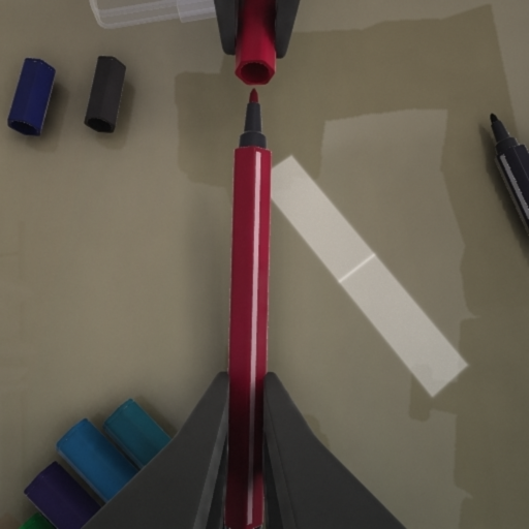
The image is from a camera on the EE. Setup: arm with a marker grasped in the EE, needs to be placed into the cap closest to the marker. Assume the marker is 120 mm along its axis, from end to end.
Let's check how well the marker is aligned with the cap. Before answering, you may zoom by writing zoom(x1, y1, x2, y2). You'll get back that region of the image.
zoom(120, 0, 360, 240)
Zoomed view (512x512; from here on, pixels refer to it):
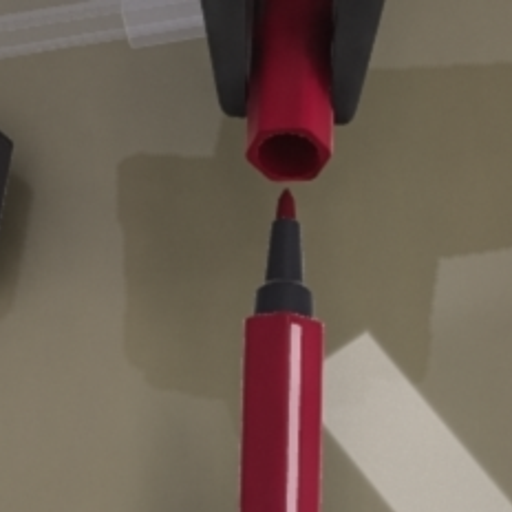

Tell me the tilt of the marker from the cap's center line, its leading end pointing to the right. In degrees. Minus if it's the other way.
-1

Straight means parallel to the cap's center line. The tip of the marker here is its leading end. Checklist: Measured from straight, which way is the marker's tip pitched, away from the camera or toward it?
The tip is pitched 11° toward the camera.

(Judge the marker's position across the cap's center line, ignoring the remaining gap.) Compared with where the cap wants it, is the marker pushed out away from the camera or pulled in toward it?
Pulled in

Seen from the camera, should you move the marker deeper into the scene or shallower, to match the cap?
Deeper
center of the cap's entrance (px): [288, 156]
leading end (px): [286, 188]
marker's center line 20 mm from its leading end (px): [282, 345]
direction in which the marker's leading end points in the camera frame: [0.02, -1.00, 0.03]
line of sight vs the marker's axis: 64 deg
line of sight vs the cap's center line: 51 deg
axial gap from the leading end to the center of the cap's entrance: 0.008 m
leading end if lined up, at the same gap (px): [286, 208]
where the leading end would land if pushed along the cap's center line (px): [288, 135]
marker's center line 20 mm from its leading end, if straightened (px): [280, 332]
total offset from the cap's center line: 0.004 m
